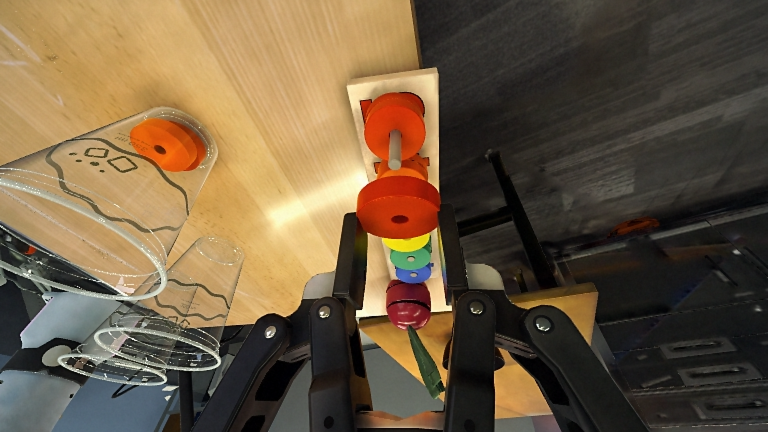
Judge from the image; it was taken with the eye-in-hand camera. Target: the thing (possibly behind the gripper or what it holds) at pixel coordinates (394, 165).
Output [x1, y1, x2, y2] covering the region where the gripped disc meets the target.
[330, 120, 470, 260]
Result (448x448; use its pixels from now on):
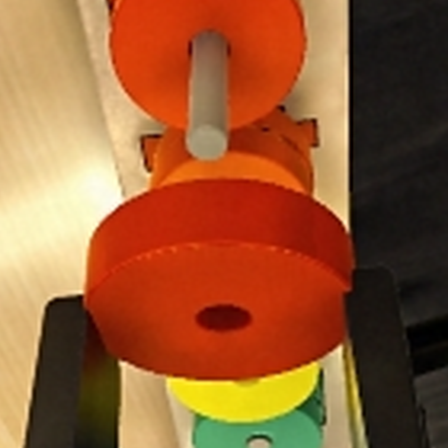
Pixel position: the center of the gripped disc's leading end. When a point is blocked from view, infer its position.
[219, 259]
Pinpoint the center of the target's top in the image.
[207, 145]
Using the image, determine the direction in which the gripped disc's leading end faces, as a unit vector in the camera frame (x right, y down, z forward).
[0.02, -0.86, 0.51]
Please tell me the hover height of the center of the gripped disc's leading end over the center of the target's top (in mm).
28
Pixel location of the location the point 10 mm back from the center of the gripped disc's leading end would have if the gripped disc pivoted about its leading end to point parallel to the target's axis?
[218, 309]
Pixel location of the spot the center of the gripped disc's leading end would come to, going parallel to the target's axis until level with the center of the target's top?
[220, 145]
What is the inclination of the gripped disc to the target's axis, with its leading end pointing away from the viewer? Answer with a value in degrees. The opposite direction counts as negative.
-15
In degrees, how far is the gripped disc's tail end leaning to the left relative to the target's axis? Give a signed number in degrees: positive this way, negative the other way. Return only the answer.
-1
